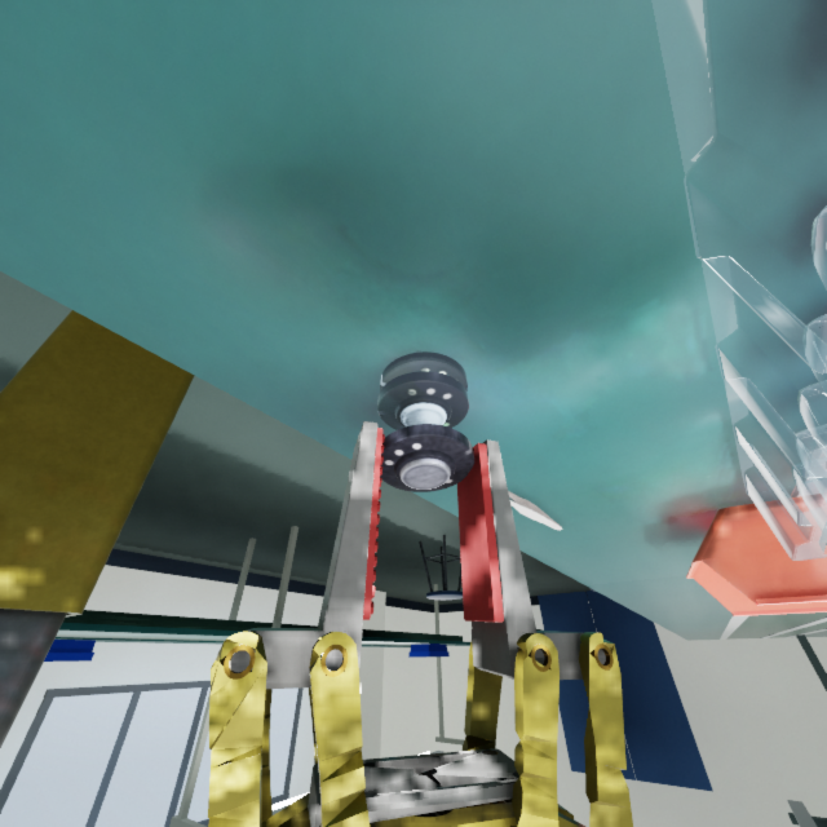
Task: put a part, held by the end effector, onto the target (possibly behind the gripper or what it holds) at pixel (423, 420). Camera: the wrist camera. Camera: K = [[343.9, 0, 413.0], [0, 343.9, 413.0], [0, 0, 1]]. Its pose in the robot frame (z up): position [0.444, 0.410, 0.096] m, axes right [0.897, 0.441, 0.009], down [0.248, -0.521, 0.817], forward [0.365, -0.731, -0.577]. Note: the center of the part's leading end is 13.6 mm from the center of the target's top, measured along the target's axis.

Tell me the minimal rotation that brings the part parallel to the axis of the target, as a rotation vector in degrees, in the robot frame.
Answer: [8, 2, 0]
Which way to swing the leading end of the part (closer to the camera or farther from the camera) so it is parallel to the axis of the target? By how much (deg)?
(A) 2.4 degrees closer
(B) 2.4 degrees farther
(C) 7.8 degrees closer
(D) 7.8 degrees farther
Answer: C
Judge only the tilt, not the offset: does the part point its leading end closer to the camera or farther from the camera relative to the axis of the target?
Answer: farther
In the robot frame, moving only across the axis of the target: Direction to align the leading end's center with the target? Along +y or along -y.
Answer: +y
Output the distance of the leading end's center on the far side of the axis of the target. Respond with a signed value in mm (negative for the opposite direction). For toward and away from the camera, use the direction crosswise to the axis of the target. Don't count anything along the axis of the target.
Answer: 2.9
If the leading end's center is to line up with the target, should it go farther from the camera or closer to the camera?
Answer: closer
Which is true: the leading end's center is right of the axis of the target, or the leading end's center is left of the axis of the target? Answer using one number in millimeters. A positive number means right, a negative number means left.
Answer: -0.2
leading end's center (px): [424, 455]
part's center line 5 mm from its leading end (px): [424, 466]
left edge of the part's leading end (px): [375, 457]
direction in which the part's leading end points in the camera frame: [-0.03, -0.73, 0.68]
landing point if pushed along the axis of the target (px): [423, 424]
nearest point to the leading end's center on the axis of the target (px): [424, 451]
